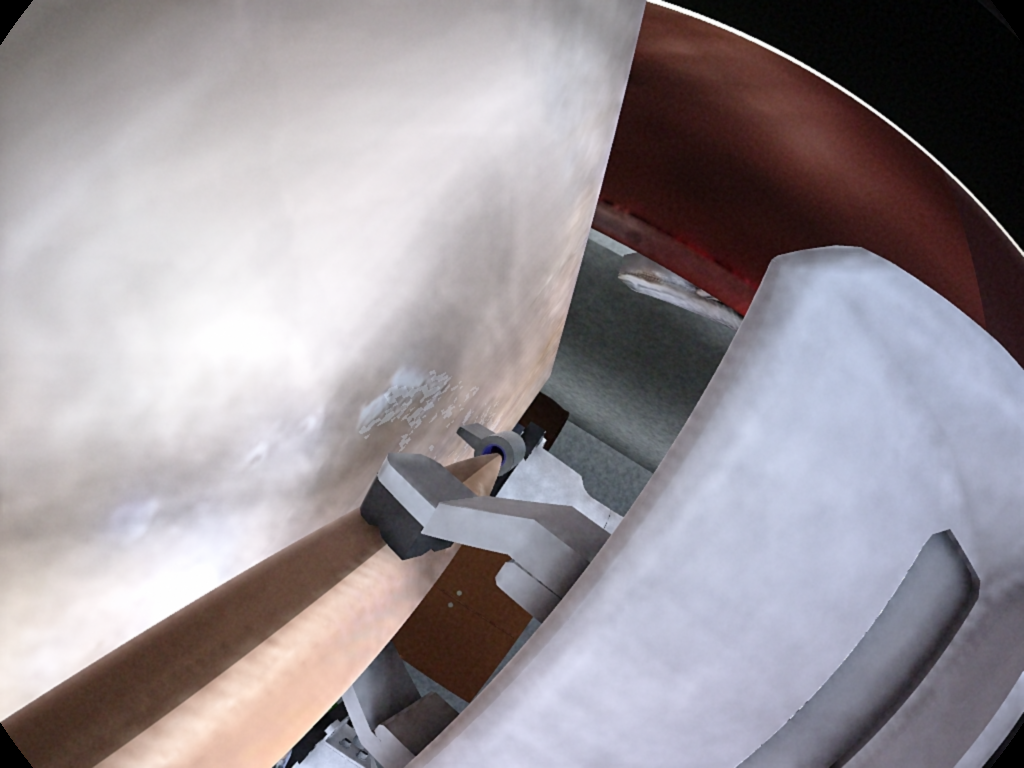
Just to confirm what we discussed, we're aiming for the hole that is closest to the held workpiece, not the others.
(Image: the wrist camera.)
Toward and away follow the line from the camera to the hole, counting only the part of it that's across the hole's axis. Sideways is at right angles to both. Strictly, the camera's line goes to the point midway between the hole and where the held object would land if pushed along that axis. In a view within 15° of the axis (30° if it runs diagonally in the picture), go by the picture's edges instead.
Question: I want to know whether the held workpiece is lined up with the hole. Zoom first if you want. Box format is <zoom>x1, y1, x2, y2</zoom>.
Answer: <zoom>460, 410, 560, 510</zoom>
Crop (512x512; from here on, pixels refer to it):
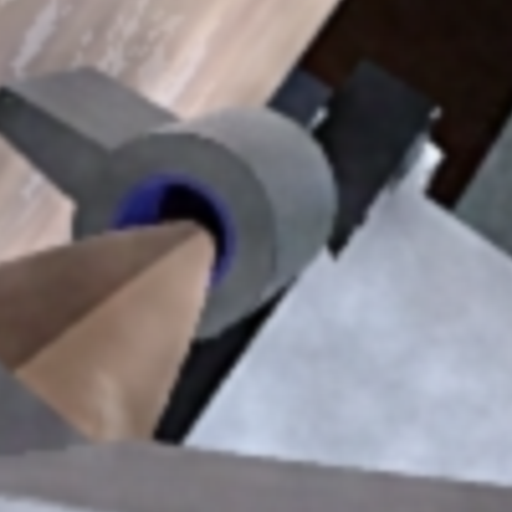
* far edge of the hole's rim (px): [125, 263]
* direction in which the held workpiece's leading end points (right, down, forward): [0.16, 0.00, 0.99]

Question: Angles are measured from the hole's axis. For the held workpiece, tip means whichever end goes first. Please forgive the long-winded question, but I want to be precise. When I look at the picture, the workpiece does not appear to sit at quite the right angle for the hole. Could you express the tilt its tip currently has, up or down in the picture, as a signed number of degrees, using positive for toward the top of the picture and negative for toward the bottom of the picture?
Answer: +3°

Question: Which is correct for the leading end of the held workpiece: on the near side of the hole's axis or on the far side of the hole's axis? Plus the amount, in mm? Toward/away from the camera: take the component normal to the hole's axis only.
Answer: 2.0 mm to the near side
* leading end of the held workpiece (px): [188, 247]

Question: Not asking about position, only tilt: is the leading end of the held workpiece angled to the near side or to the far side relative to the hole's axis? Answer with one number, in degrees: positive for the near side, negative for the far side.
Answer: -2

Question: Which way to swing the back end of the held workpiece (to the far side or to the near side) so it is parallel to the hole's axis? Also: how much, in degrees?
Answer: 2 degrees to the far side

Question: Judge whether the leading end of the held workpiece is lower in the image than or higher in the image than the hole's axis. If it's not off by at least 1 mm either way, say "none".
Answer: lower

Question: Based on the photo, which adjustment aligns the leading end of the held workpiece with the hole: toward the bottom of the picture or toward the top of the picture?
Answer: up
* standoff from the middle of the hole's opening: 3.0 mm
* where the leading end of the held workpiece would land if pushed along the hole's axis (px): [195, 244]
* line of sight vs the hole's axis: 17 degrees
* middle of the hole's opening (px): [171, 237]
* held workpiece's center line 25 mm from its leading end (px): [139, 291]
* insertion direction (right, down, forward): [0.22, 0.03, 0.98]
